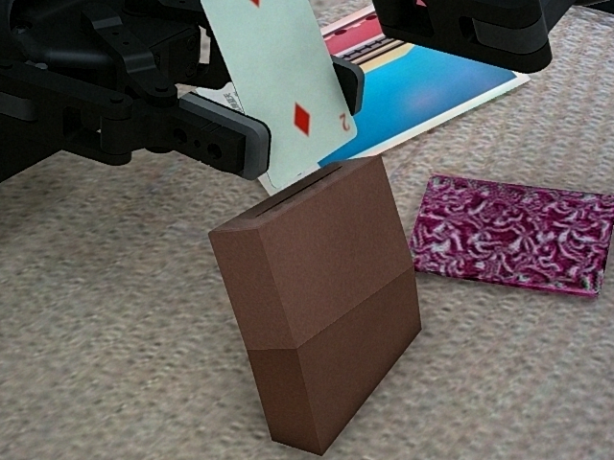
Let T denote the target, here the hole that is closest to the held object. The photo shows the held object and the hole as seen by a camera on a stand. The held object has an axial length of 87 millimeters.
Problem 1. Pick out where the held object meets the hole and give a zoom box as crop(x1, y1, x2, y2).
crop(180, 0, 500, 320)
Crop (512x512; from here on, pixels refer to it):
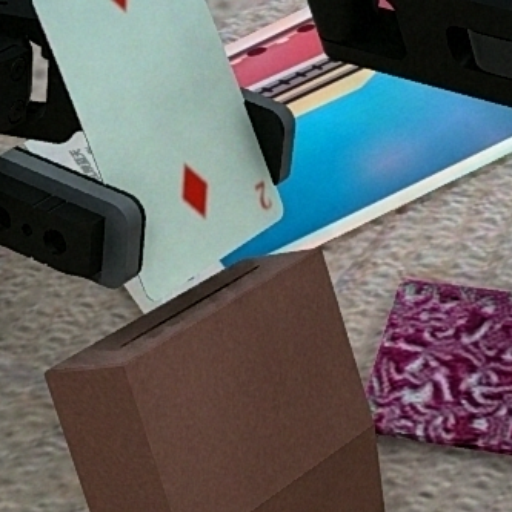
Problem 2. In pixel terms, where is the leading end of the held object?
(220,258)
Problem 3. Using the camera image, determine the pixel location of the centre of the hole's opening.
(191,305)
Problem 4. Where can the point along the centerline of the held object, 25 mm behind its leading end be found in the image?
(183,161)
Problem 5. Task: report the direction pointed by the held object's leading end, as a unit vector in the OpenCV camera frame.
[0.36, 0.90, 0.23]
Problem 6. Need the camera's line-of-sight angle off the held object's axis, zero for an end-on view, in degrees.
79
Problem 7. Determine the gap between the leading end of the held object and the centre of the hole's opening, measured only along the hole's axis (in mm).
11.0
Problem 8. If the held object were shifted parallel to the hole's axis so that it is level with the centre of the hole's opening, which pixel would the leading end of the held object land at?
(234,301)
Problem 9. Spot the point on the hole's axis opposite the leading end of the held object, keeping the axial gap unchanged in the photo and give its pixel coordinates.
(178,263)
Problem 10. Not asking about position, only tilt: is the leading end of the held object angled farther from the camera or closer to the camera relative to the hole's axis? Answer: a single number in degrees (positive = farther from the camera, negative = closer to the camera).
0
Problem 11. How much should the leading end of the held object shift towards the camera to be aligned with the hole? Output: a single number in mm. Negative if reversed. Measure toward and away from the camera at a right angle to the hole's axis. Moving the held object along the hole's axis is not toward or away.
-10.6
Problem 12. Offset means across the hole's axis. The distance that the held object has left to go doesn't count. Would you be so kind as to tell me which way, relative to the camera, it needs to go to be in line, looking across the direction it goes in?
Away from the camera
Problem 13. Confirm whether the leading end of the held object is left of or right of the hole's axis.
right
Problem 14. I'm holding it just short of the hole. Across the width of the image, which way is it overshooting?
To the right.
